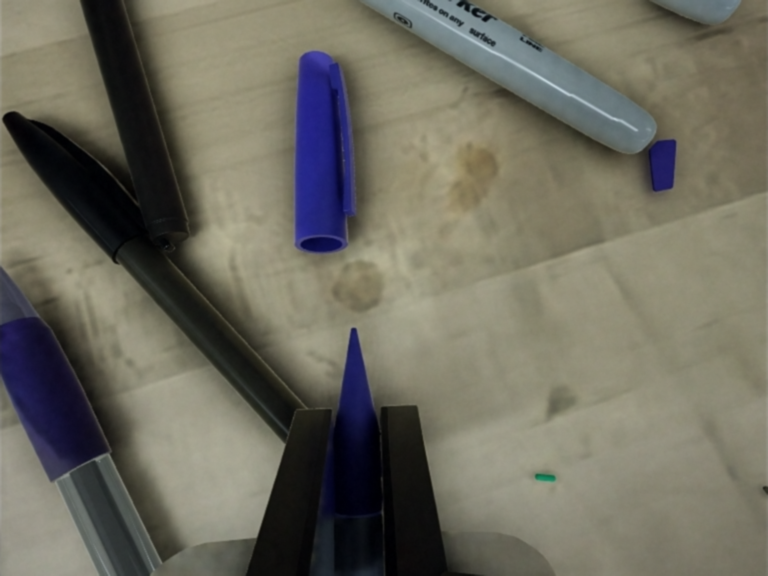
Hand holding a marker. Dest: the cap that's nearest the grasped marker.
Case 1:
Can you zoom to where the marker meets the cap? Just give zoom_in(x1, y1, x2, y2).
zoom_in(120, 120, 510, 510)
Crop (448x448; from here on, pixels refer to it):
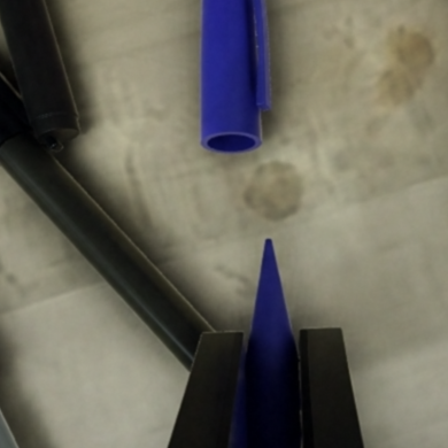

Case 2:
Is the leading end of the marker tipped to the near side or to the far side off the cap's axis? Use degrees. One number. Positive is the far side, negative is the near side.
0

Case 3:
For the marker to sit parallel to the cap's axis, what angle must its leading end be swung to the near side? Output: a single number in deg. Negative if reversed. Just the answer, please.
0

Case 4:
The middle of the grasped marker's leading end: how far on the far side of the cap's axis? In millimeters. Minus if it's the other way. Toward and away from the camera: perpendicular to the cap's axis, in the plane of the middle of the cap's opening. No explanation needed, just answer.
-9.5
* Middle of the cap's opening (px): (231, 143)
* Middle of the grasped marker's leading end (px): (268, 238)
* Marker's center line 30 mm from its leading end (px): (274, 433)
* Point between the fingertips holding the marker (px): (274, 386)
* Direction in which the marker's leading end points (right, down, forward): [-0.05, -0.97, 0.25]
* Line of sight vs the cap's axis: 69°
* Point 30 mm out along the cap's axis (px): (235, 300)

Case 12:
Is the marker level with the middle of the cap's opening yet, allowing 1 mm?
No
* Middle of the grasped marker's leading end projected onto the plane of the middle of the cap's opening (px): (263, 123)
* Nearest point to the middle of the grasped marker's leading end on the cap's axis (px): (234, 249)
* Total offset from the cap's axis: 11.2 mm
